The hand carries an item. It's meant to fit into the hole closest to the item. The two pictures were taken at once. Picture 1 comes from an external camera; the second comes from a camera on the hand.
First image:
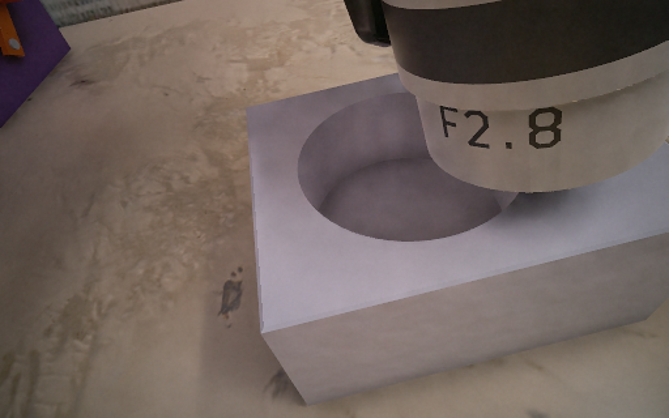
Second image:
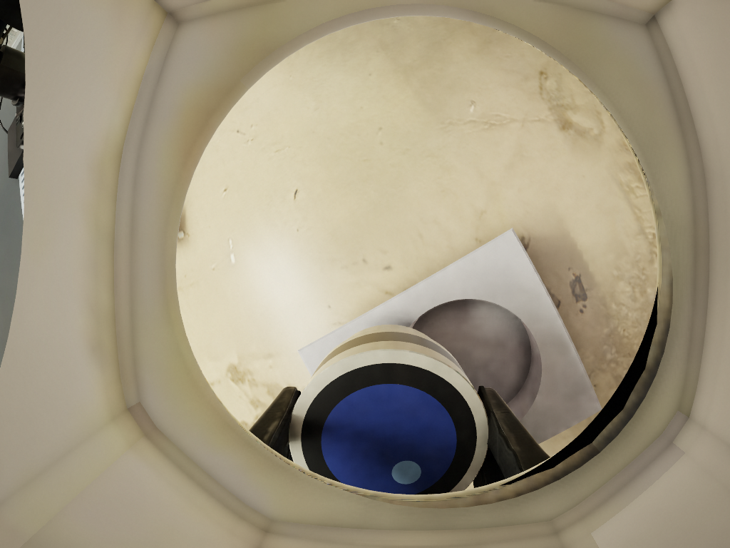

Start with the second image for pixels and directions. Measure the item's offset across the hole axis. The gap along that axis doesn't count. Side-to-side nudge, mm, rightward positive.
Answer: 26.4 mm

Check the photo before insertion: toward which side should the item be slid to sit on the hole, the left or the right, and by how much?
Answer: The right, 26.4 mm

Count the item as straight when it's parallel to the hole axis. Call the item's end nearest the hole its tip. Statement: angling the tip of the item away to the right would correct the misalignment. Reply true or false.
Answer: true

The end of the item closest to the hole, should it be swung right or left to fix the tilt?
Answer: It should be swung right.

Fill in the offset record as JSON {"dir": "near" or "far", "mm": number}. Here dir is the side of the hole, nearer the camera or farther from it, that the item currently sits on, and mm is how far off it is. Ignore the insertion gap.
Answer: {"dir": "far", "mm": 12.8}

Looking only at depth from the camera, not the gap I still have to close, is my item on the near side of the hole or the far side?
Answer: It's on the far side.
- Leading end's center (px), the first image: [533, 121]
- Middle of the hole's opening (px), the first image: [405, 152]
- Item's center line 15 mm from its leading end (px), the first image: [533, 60]
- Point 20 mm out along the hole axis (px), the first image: [405, 86]
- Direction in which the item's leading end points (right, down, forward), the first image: [0.33, 0.71, 0.62]
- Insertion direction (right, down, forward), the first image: [0.14, 0.66, 0.73]
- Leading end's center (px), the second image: [388, 387]
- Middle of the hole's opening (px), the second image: [467, 374]
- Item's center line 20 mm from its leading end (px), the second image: [388, 407]
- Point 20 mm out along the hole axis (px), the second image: [466, 390]
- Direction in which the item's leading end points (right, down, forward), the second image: [0.06, -0.05, 1.00]
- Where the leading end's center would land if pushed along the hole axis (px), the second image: [394, 379]
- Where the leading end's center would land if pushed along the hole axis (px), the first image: [523, 156]
